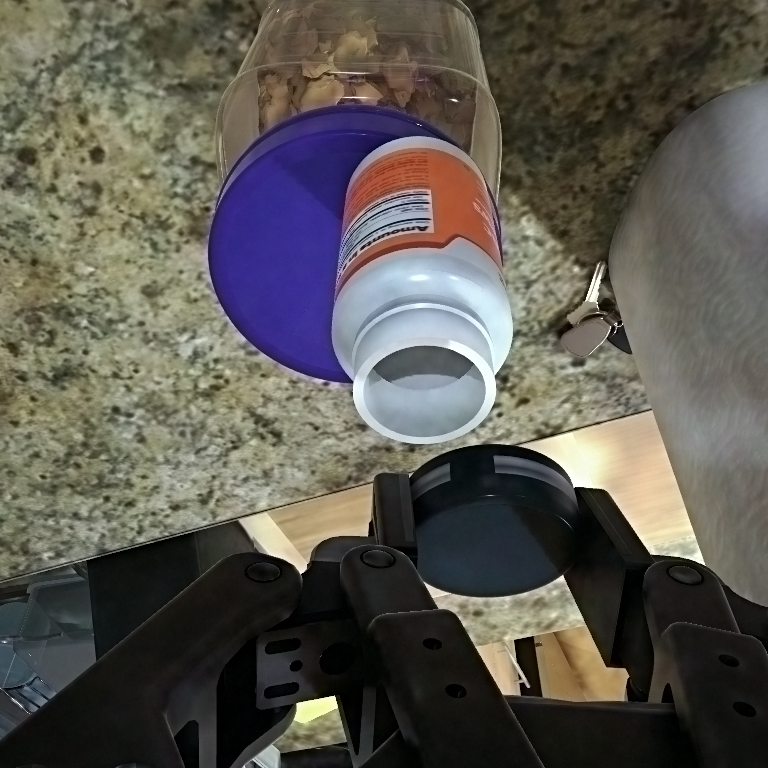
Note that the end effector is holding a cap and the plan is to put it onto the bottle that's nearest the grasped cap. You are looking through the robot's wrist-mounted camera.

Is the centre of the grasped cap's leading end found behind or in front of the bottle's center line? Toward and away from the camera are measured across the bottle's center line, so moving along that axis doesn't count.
Behind

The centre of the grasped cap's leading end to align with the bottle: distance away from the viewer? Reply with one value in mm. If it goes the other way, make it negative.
-5.6

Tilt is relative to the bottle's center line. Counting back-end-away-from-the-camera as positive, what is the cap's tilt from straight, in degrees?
3 degrees

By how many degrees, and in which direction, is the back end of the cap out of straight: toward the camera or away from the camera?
3°, away from the camera

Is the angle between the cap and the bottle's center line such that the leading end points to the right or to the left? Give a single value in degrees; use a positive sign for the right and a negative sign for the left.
0

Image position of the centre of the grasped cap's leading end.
[486, 500]

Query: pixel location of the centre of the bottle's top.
[424, 393]

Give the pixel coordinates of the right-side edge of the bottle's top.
[496, 388]

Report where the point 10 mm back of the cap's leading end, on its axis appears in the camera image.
[490, 537]

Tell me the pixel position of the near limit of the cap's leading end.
[484, 442]

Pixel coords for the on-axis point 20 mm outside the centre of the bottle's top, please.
[426, 450]

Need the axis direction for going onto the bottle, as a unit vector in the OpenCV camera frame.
[0.02, -0.65, 0.76]

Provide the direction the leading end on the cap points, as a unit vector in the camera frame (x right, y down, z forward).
[0.02, -0.69, 0.72]

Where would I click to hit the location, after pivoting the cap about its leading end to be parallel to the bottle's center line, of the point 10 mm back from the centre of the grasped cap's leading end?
[490, 535]

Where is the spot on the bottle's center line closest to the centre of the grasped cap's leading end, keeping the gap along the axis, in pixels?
[427, 487]

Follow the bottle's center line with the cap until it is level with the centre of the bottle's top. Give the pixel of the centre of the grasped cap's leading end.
[475, 406]
